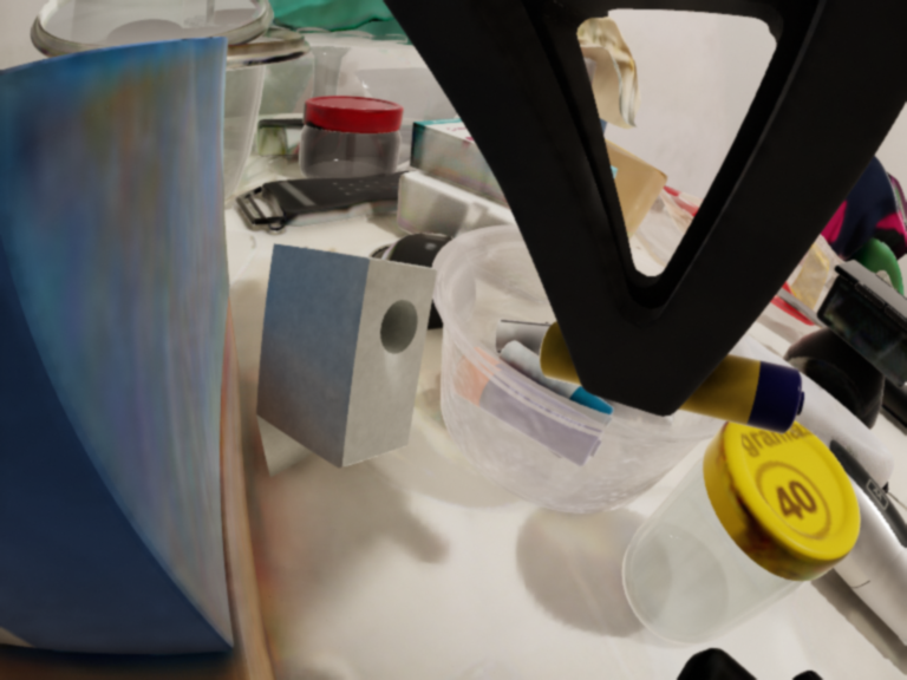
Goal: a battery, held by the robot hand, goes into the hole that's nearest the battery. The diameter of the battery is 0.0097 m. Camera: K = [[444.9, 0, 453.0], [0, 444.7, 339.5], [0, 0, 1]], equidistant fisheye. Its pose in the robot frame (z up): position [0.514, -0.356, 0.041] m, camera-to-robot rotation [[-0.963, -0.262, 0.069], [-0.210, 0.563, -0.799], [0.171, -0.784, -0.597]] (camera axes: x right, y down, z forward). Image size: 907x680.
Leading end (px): x=549, y=348
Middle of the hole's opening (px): x=399, y=327
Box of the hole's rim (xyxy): [380, 299, 417, 353]
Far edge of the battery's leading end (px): x=559, y=351
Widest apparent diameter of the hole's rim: 56 px
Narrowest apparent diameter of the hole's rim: 35 px
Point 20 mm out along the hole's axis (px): x=489, y=353
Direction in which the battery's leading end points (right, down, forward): [-0.81, -0.19, 0.56]
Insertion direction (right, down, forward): [-0.81, -0.23, 0.53]
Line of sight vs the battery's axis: 68.5°
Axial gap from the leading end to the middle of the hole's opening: 28.1 mm
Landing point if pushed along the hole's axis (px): x=419, y=314
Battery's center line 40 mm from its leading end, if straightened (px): x=785, y=413

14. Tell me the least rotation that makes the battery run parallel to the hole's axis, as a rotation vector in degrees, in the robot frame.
[-1, -3, 0]

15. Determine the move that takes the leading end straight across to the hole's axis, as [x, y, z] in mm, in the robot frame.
[2.4, 5.6, -0.2]

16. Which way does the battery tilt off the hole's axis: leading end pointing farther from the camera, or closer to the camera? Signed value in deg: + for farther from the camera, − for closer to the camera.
1.6

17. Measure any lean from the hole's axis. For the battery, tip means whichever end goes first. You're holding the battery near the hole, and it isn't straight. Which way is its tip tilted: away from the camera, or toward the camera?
away

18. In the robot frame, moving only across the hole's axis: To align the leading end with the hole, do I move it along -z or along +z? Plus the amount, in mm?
-z, 0.2 mm

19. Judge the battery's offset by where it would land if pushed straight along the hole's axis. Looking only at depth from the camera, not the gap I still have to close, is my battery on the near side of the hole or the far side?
It's on the far side.

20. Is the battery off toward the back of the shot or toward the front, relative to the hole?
Toward the back

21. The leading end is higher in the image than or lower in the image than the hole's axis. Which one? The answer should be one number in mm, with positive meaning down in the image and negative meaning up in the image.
-3.4

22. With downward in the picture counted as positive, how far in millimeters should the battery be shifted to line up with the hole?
+3.4 mm

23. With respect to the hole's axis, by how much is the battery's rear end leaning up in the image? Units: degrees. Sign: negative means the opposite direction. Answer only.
2.6

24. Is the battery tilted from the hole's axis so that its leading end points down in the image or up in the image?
Down
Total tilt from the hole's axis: 3.0°
